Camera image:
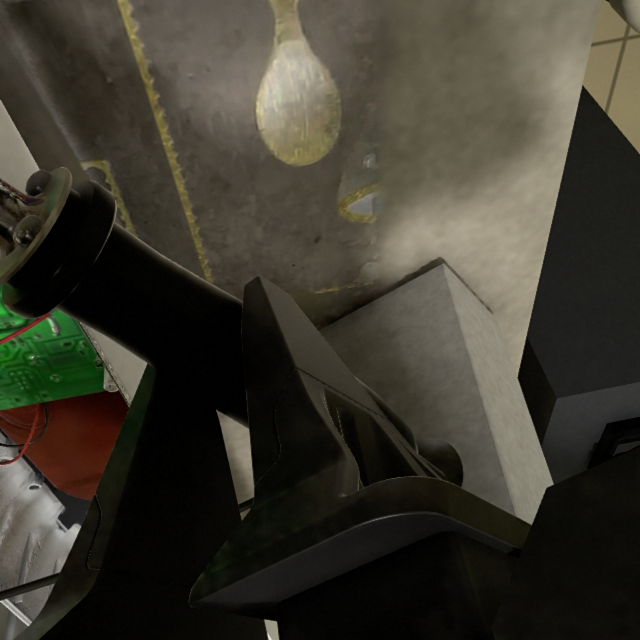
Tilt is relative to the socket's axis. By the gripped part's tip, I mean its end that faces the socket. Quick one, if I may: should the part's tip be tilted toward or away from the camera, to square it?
Away
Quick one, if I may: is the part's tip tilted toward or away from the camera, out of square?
Toward
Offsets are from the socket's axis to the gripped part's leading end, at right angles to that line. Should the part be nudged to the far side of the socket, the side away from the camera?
Yes
